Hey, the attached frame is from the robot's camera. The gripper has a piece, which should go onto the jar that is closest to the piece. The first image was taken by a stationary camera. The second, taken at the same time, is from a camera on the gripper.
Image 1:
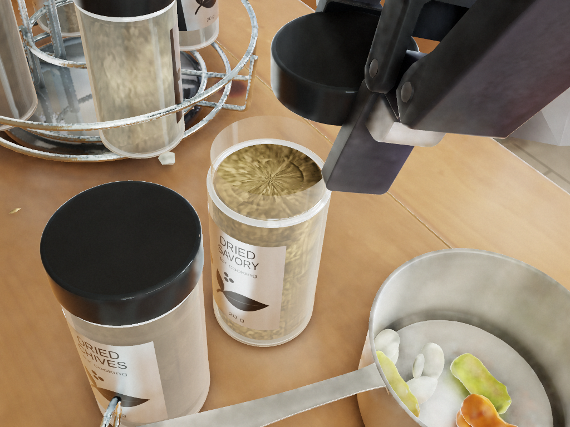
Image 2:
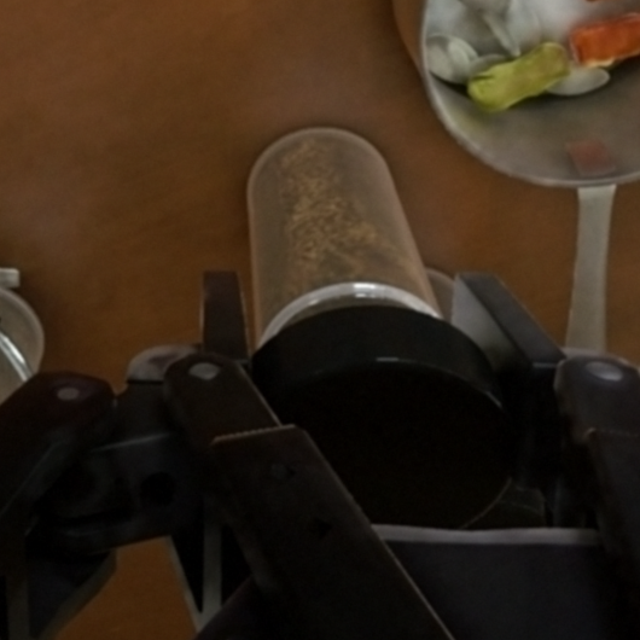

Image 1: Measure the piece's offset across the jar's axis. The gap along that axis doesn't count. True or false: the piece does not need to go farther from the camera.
True
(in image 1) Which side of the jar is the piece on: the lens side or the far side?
the far side
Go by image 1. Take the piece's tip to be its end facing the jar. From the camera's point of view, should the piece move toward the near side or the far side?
Toward the near side.
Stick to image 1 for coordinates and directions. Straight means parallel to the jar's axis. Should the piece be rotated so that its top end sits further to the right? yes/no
yes
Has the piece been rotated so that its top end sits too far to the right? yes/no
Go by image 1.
no
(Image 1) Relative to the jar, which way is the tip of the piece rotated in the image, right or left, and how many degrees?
Right, 3 degrees
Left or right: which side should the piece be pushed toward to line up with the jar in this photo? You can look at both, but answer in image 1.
left
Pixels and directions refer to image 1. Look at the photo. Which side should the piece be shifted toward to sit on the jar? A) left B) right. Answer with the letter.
A
